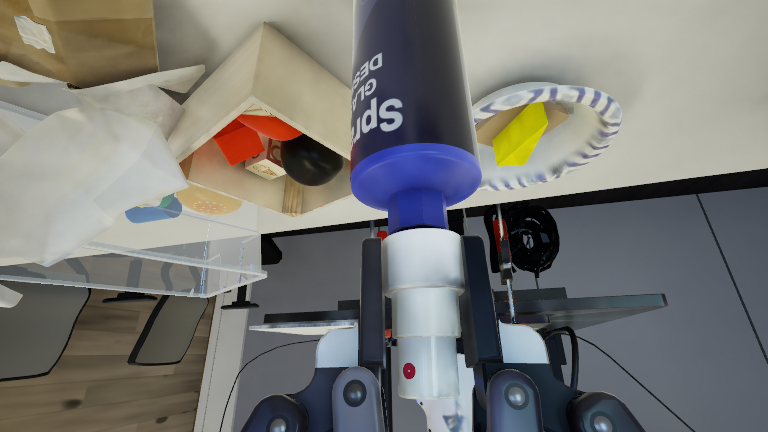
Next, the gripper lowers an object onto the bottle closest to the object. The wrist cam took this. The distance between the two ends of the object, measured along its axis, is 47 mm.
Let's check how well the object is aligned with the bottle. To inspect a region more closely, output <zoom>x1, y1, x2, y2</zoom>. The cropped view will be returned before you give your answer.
<zoom>300, 140, 560, 400</zoom>
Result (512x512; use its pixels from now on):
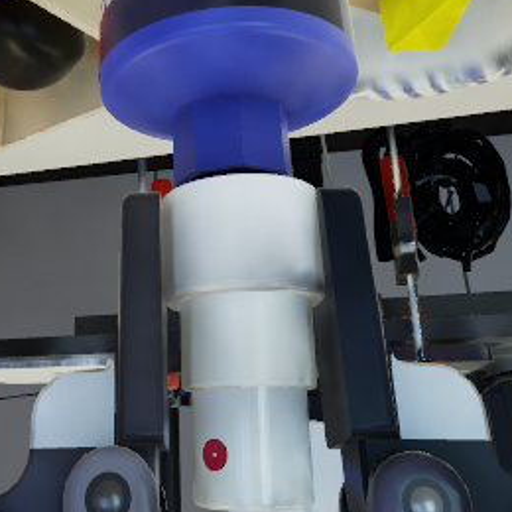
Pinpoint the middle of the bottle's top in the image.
(234, 185)
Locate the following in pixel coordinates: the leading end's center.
(239, 200)
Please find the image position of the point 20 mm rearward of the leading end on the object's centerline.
(246, 317)
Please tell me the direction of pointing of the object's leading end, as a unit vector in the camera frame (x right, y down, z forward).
[-0.01, -0.92, 0.40]
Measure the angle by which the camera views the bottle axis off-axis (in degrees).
71
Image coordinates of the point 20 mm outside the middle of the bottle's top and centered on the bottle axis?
(241, 292)
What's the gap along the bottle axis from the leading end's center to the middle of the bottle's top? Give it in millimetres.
5.3 mm
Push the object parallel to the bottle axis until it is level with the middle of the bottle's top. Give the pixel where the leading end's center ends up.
(237, 172)
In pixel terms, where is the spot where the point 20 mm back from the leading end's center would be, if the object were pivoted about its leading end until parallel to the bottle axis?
(247, 317)
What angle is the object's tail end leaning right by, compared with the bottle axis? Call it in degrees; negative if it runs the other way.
0
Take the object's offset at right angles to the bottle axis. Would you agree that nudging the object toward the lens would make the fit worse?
Yes
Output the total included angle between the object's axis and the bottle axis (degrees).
1
